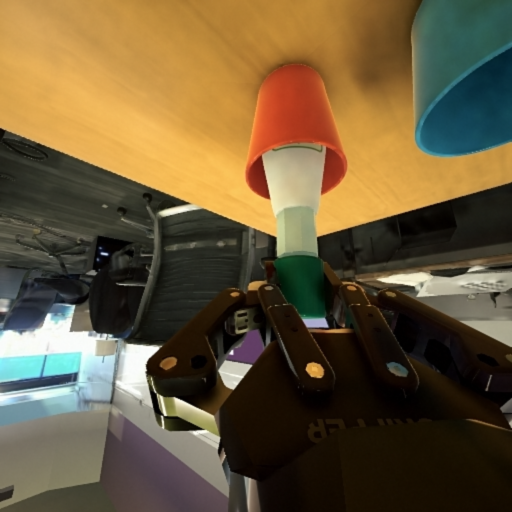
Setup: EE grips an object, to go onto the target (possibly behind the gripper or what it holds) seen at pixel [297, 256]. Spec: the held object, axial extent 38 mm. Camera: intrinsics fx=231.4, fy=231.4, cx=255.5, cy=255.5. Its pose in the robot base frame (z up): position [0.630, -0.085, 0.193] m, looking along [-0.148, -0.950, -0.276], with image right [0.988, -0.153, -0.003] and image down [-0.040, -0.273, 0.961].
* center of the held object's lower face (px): (297, 261)
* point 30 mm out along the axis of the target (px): (299, 299)
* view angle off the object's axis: 74 degrees
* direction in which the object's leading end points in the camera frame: [0.03, -0.96, 0.29]
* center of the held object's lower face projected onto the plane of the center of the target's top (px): (297, 256)
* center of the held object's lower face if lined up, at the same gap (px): (297, 262)

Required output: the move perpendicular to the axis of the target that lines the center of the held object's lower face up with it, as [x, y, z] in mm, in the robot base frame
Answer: [0.0, -1.8, 0.0]

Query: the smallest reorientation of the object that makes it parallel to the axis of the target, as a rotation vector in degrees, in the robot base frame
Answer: [1, 1, 0]

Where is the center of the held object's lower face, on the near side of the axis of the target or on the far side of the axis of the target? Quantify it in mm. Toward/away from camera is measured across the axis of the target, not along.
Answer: Can't tell exactly from this view: somewhere between 4 mm to the near side and 8 mm to the far side. I'd look again from closer, or from another side.

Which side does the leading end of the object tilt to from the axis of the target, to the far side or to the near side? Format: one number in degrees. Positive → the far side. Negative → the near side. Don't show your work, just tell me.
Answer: 1
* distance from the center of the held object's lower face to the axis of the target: 2 mm
